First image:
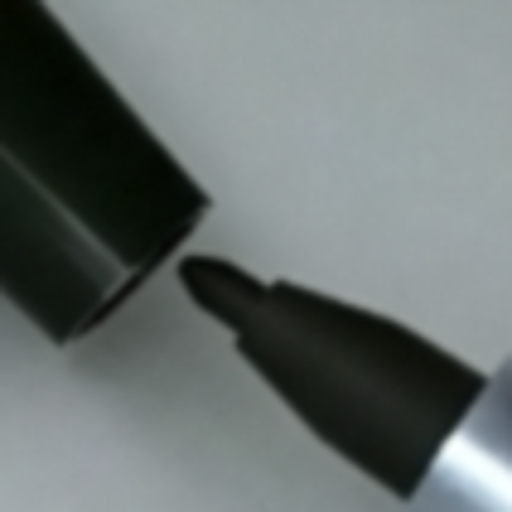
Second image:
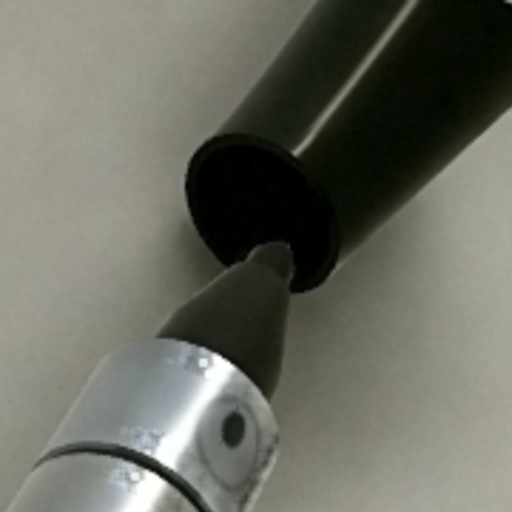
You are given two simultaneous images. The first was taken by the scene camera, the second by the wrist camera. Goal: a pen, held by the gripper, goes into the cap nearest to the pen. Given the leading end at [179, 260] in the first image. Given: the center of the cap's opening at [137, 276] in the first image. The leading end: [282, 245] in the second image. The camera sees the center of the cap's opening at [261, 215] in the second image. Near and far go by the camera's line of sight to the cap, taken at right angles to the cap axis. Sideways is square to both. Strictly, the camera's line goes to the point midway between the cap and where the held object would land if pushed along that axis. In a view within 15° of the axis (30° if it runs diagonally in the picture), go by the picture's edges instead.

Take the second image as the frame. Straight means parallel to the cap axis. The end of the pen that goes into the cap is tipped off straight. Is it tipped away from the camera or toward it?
away
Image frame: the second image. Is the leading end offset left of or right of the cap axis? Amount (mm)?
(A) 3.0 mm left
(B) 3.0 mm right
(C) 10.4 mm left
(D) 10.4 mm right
B
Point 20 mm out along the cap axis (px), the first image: [328, 474]
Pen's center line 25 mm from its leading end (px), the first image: [464, 451]
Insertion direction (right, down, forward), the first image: [-0.69, -0.72, 0.02]
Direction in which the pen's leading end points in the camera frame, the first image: [-0.83, -0.56, 0.07]
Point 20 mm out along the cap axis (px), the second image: [130, 346]
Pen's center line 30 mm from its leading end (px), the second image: [153, 472]
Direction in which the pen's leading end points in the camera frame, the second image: [0.35, -0.69, 0.63]
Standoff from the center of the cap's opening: 1.2 mm
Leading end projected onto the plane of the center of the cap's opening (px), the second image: [290, 237]
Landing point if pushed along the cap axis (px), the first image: [167, 248]
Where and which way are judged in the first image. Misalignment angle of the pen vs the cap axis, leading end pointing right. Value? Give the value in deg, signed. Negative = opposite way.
-12
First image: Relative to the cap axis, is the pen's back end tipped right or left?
Right
